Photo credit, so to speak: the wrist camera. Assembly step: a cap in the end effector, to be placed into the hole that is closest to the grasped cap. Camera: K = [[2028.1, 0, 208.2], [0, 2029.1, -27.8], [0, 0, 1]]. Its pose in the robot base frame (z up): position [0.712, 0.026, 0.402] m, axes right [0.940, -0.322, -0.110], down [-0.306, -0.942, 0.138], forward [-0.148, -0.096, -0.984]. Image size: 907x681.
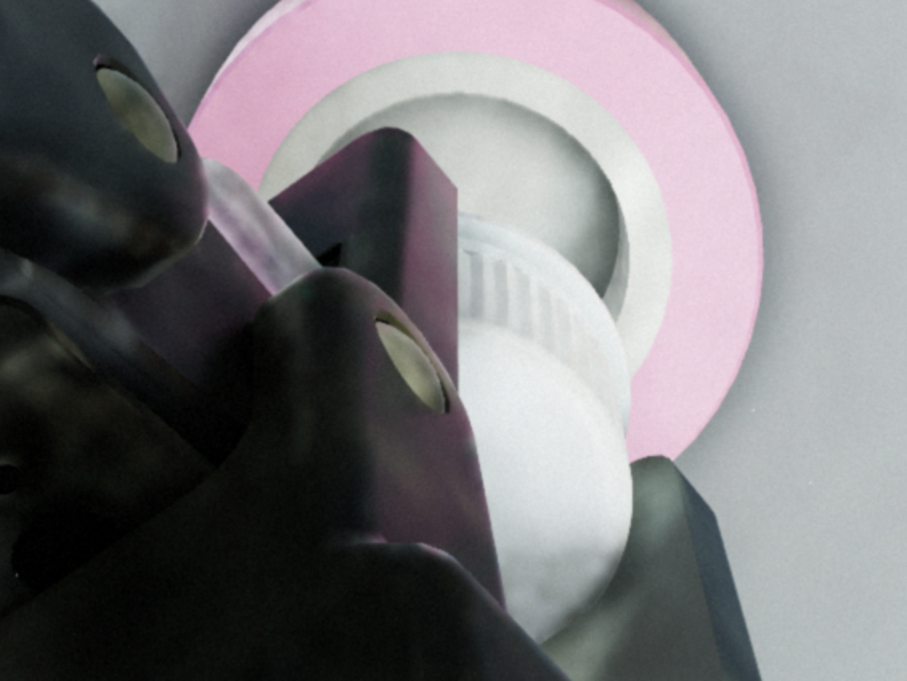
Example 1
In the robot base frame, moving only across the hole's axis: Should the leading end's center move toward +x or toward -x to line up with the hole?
+x

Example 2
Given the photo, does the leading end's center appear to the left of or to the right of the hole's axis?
Left

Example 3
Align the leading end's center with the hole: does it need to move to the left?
No

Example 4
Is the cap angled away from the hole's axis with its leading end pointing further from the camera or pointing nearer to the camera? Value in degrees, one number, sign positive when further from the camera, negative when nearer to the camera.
-7.4

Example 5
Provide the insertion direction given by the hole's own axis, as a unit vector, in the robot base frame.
[0.00, 0.00, -1.00]

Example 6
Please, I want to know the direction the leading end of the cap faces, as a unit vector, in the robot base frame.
[0.05, 0.12, -0.99]

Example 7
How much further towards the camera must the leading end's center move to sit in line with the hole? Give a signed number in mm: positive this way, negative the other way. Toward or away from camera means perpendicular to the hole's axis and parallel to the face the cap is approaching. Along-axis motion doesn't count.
0
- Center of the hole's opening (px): [457, 259]
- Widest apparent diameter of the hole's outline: 343 px
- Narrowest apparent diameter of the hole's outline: 328 px
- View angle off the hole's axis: 15.9°
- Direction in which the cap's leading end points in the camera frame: [0.11, -0.26, 0.96]

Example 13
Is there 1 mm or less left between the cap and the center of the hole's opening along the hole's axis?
No
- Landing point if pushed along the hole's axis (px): [432, 260]
